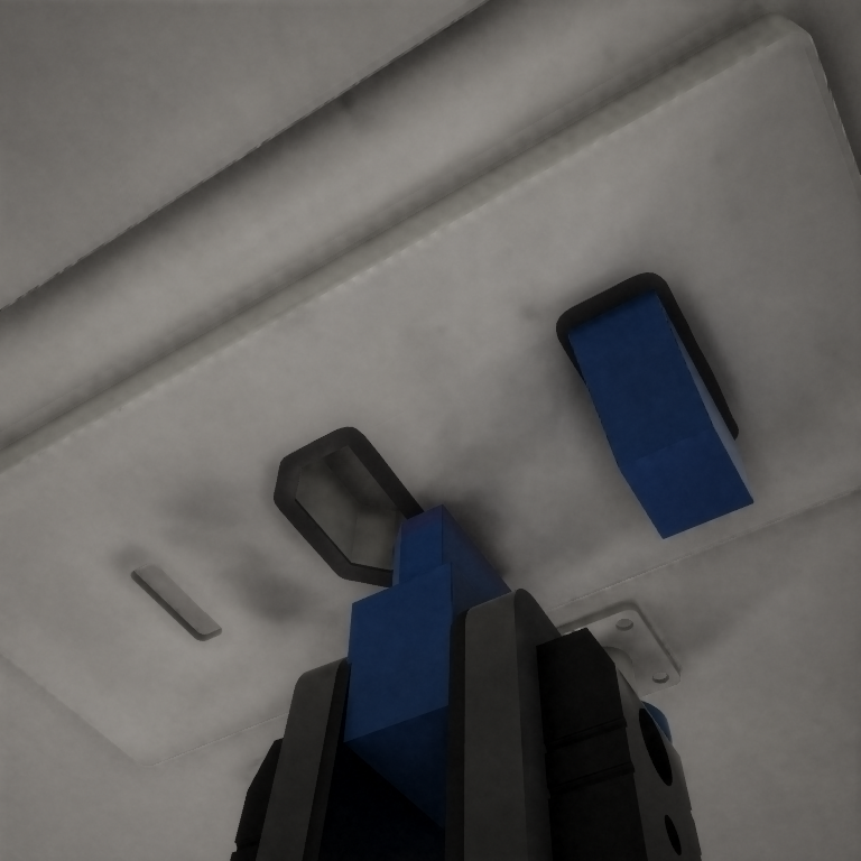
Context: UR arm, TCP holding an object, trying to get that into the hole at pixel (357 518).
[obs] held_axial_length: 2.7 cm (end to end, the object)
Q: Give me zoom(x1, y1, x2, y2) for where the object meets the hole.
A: zoom(90, 290, 600, 800)
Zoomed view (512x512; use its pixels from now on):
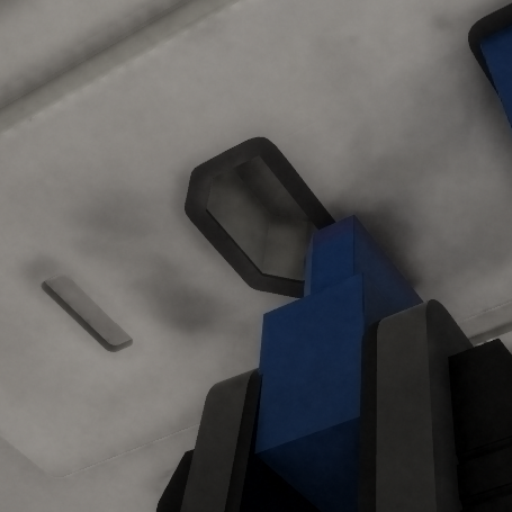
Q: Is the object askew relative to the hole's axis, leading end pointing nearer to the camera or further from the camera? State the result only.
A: nearer
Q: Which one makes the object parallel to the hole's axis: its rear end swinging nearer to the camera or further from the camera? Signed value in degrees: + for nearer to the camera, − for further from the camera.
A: 4
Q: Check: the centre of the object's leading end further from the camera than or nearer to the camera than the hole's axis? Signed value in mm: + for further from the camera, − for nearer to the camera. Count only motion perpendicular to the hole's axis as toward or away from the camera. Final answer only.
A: 3
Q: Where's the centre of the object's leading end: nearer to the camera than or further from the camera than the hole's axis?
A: further
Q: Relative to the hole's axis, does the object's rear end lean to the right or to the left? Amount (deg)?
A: right, 1 degree
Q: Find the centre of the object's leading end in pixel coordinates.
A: (364, 275)
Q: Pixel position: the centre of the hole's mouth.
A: (269, 228)
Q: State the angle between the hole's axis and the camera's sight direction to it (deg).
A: 41 degrees
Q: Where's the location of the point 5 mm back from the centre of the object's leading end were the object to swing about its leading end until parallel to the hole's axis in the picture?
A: (363, 306)
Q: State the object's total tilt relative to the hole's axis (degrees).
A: 4 degrees
